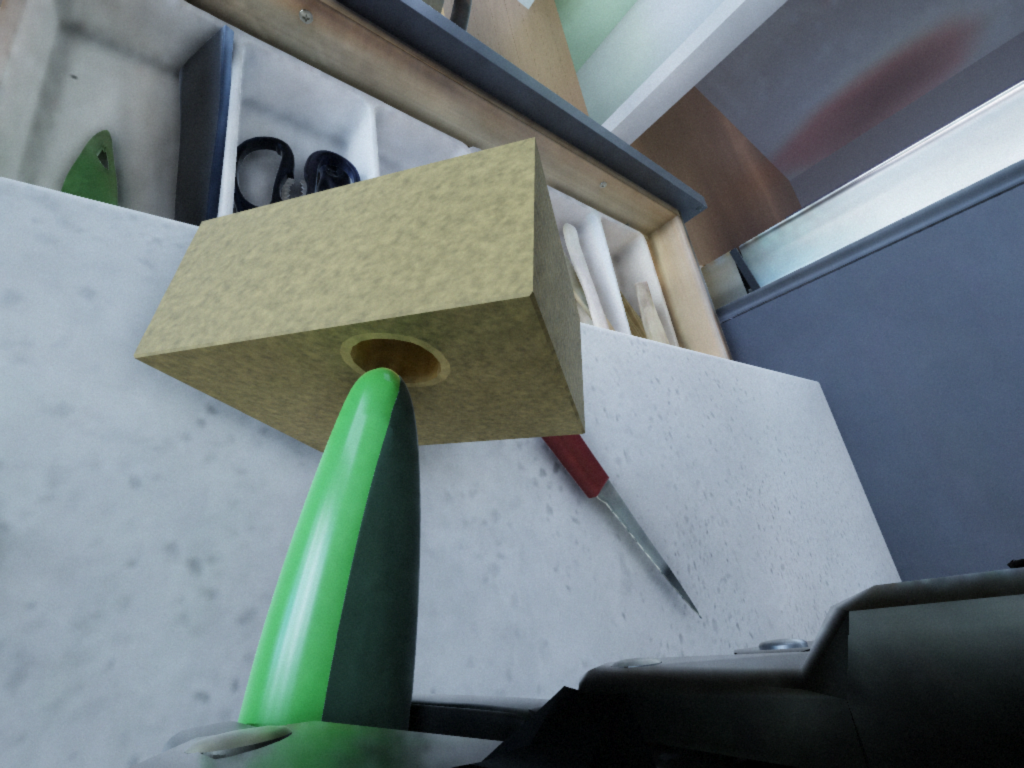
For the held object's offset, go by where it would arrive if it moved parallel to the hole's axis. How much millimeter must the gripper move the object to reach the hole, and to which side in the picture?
2 mm to the right

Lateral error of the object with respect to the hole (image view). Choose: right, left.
Left

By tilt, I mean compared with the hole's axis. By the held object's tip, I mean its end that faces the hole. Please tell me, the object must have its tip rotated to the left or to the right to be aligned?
To the right.
